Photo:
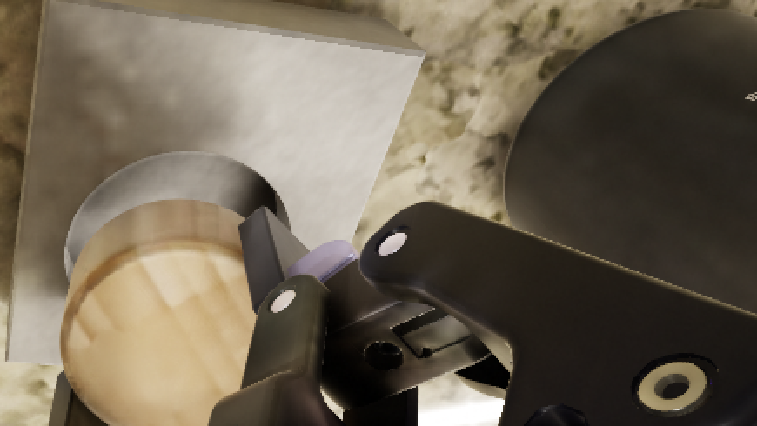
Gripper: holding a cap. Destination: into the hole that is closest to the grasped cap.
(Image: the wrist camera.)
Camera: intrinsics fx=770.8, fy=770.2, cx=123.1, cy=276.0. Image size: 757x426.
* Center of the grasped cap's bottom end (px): (177, 297)
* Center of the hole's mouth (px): (178, 255)
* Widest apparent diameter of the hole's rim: 228 px
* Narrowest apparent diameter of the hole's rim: 188 px
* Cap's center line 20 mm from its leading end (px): (179, 345)
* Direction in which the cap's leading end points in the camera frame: [0.04, -0.47, 0.88]
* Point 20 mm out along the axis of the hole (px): (192, 305)
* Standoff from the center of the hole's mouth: 9.9 mm
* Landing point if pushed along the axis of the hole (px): (171, 273)

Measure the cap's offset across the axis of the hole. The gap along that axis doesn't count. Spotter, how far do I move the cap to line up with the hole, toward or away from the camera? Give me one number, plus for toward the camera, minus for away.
+4.6 mm

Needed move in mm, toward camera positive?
4.6 mm

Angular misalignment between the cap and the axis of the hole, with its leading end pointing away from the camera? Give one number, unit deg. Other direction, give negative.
8

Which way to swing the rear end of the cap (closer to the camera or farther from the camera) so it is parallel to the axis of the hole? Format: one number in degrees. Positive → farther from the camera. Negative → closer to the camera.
8

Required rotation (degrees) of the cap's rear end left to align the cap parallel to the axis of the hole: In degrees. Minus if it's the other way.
-5

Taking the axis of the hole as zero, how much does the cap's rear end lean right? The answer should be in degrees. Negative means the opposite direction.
-5

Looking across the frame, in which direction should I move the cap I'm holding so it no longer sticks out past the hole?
To the right.
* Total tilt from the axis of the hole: 10 degrees
